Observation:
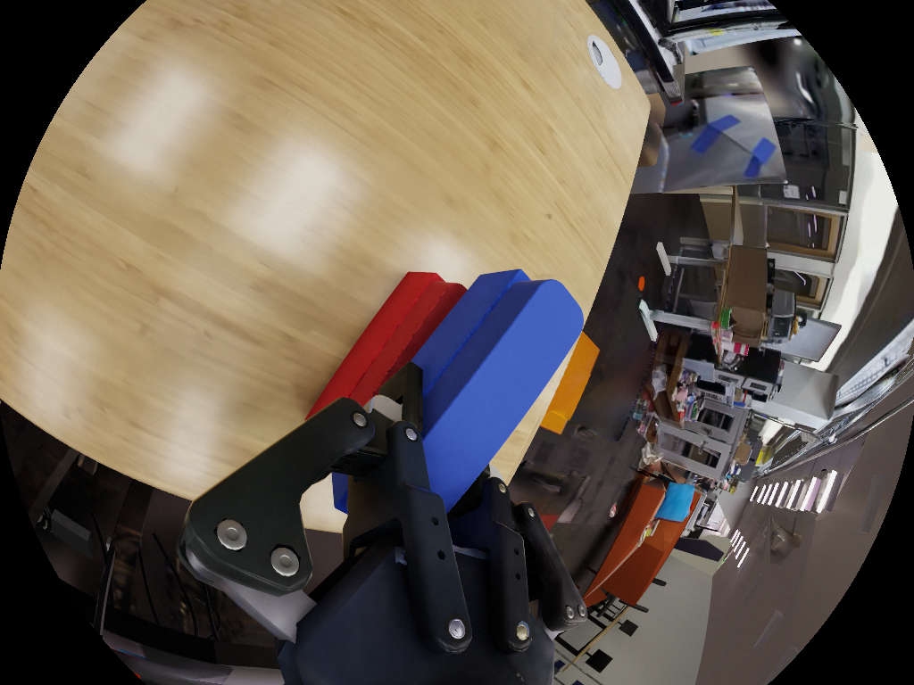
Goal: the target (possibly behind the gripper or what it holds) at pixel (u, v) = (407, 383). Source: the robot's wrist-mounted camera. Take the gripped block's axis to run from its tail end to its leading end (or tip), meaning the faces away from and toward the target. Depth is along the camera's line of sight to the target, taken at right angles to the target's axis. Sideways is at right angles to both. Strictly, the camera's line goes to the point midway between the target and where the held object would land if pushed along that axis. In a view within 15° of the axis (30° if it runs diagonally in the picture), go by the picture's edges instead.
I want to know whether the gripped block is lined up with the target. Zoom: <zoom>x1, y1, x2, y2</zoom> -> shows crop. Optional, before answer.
<zoom>210, 210, 600, 600</zoom>
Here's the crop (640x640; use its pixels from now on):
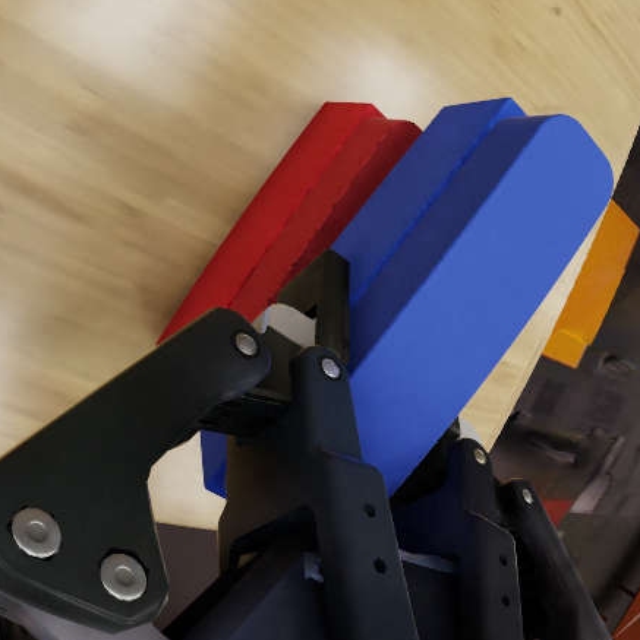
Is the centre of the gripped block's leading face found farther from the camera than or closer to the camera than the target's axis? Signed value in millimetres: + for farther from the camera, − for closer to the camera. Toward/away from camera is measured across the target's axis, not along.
+2.7
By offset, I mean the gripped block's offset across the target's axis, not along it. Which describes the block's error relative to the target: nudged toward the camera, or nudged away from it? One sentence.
It's nudged away from the camera.
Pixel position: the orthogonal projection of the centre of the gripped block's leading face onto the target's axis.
(343, 297)
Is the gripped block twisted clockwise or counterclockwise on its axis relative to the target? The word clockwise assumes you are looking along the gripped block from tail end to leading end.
Clockwise
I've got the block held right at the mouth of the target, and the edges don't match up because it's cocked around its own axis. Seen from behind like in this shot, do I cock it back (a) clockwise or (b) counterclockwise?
b
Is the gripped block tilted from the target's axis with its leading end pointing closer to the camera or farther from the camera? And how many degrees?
13.3° farther
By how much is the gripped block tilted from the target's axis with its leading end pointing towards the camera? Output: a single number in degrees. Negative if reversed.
-13.3
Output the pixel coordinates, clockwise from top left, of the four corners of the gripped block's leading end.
(444, 104), (505, 168), (276, 463), (197, 418)
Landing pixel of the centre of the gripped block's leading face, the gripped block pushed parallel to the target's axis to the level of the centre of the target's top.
(337, 278)
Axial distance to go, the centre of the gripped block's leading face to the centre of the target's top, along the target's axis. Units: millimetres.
12.7 mm
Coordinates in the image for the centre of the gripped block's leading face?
(356, 291)
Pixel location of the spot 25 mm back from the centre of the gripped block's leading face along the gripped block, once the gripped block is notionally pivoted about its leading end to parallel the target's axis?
(401, 320)
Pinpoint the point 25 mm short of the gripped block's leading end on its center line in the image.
(384, 314)
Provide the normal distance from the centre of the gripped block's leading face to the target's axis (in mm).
4.8
